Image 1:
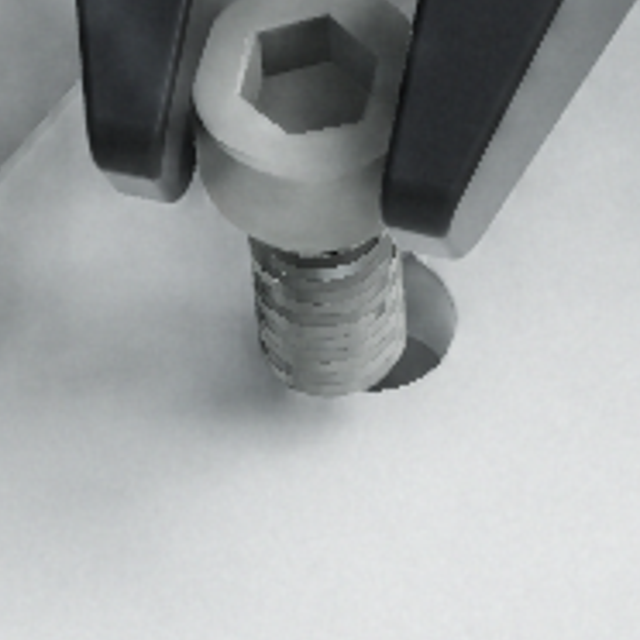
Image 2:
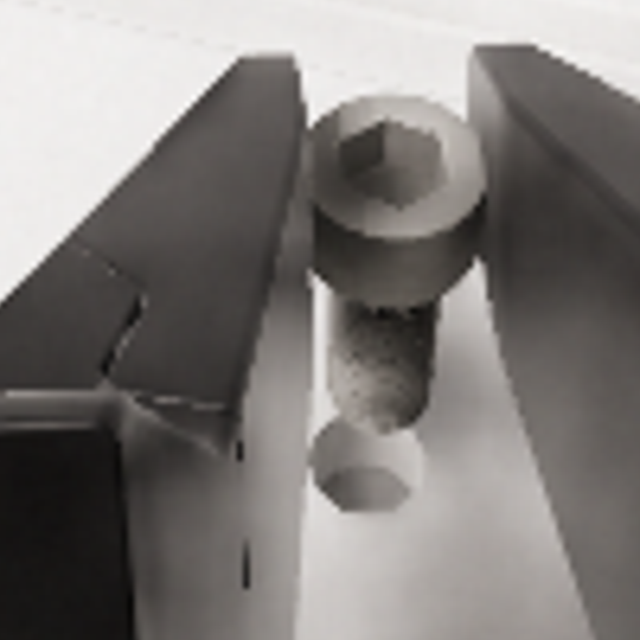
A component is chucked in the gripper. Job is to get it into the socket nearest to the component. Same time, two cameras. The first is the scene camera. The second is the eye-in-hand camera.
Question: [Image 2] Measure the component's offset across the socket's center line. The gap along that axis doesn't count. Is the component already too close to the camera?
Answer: No
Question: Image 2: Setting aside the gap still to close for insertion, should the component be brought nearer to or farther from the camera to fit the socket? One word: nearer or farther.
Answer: nearer
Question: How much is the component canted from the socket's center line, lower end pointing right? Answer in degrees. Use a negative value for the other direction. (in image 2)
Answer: -1
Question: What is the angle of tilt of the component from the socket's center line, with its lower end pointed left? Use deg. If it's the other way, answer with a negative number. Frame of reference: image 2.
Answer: 1
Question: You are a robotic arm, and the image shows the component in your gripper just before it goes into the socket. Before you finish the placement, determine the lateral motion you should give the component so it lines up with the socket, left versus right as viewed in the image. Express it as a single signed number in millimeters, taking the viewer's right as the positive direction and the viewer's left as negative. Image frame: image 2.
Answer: -1 mm
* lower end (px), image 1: (333,338)
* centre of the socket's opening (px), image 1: (374,319)
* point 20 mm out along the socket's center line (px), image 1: (368,135)
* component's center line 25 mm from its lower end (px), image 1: (311,106)
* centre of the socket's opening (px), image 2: (366,460)
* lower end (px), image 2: (378,388)
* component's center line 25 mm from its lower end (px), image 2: (391,191)
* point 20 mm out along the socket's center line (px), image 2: (368,320)
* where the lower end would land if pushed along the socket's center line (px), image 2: (377,414)
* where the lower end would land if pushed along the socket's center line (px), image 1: (334,375)
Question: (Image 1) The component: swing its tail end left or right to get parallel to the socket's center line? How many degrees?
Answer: right, 1°
